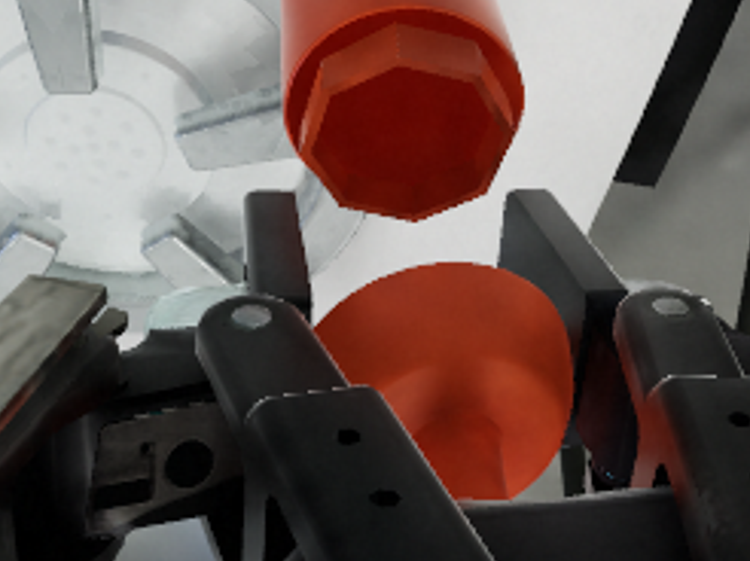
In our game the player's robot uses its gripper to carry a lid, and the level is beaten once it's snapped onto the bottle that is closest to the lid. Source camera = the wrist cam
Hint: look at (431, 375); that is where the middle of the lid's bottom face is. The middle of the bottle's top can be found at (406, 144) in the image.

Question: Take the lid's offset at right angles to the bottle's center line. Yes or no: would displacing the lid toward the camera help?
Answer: Yes
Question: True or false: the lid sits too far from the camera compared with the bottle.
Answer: True
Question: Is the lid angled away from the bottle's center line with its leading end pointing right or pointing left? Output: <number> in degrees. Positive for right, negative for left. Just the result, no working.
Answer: -8
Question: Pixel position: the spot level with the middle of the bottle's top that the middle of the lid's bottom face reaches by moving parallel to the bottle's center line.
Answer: (421, 211)
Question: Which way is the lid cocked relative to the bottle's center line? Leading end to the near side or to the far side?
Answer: far side
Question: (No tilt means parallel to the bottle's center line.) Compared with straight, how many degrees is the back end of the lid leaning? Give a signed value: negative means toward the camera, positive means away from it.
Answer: -9°
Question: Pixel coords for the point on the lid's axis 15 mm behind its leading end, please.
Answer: (453, 459)
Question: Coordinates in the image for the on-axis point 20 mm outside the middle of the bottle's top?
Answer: (413, 248)
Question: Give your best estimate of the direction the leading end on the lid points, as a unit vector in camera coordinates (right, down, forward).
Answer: [-0.02, -0.50, 0.87]
